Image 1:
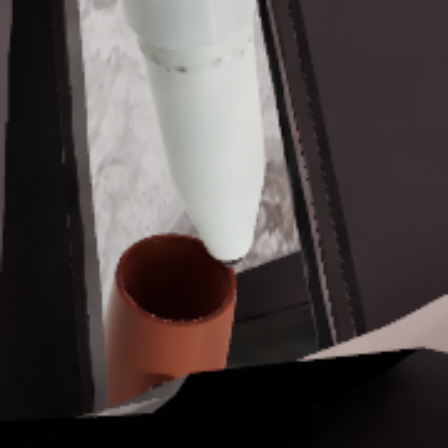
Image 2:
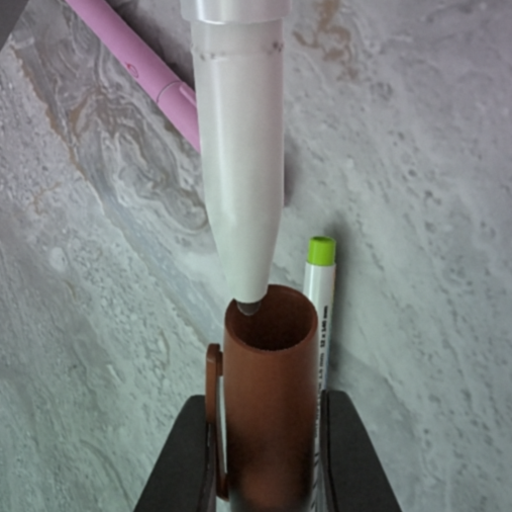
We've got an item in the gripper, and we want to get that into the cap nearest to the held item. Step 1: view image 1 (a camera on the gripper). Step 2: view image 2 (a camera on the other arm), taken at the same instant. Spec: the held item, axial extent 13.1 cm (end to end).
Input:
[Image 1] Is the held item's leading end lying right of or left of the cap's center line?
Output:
Right
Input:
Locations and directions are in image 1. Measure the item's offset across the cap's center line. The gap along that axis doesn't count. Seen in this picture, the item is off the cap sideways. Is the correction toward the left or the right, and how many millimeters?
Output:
Toward the left, 4.4 mm
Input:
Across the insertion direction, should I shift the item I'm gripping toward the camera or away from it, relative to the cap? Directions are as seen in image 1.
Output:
I should shift it away from the camera.
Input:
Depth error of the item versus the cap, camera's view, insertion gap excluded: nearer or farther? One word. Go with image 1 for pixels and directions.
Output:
nearer
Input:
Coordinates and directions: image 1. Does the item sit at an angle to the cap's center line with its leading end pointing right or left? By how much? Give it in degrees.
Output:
Right, 13°
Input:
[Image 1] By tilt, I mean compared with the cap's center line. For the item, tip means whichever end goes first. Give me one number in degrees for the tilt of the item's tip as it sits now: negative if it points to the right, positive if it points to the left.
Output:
-13°
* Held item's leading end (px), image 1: [232, 261]
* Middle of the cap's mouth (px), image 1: [176, 278]
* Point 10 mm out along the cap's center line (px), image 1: [190, 201]
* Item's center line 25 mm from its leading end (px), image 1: [200, 62]
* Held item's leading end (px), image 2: [249, 313]
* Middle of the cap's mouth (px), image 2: [271, 317]
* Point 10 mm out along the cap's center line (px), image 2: [271, 251]
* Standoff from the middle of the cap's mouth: 4.9 mm
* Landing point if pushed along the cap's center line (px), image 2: [249, 344]
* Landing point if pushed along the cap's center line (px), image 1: [224, 298]
